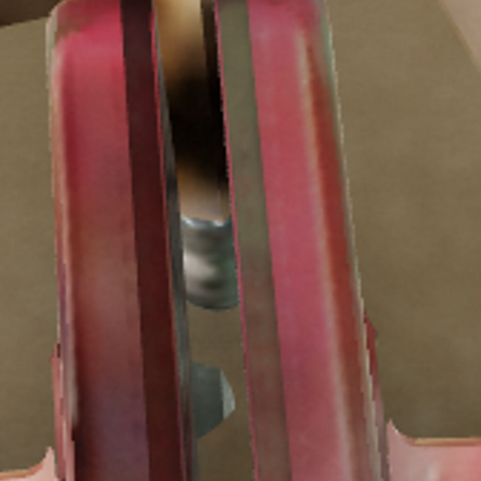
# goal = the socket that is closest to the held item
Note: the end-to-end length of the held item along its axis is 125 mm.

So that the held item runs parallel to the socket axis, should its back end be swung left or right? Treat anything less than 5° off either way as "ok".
ok
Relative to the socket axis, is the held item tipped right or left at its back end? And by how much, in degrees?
1° left
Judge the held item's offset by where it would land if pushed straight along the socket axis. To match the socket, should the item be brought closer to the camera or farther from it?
Closer
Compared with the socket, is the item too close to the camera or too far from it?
Too far
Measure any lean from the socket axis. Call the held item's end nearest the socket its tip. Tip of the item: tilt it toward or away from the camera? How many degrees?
Toward, 10°
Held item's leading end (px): (217, 276)
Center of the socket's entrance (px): (185, 398)
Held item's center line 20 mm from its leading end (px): (199, 121)
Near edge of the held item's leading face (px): (221, 316)
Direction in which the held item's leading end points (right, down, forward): [0.12, 0.60, 0.79]
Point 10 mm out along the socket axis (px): (176, 316)
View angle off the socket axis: 38°
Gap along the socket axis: 11.6 mm
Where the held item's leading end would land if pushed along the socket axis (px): (224, 373)
